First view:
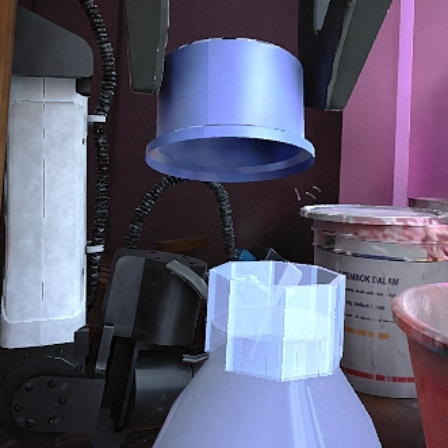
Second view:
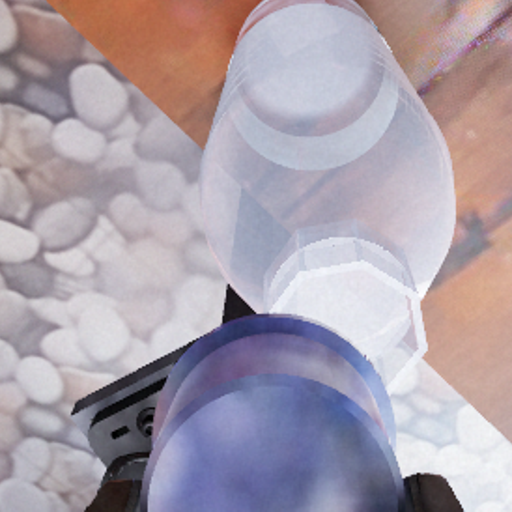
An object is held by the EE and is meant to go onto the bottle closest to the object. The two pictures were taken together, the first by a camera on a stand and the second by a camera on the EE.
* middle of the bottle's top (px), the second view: [345, 335]
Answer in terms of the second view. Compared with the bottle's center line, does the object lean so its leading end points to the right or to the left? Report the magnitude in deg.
1 deg left
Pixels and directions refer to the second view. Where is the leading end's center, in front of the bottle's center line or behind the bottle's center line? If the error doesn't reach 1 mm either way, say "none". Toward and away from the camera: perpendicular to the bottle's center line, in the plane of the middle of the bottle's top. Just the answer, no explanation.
none
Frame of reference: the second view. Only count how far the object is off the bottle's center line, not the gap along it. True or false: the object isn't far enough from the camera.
False
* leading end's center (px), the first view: [230, 162]
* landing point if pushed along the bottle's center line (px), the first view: [224, 273]
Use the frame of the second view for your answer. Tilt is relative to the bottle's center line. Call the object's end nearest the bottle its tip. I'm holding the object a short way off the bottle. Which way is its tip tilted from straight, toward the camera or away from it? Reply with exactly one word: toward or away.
away
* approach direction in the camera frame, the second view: [0.00, -0.28, 0.96]
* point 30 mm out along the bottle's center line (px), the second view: [363, 467]
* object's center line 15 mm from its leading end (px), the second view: [273, 487]
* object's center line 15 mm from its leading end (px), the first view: [230, 92]
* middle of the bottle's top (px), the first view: [278, 272]
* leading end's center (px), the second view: [274, 431]
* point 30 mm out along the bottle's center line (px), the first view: [285, 125]
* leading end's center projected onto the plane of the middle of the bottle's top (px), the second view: [276, 342]
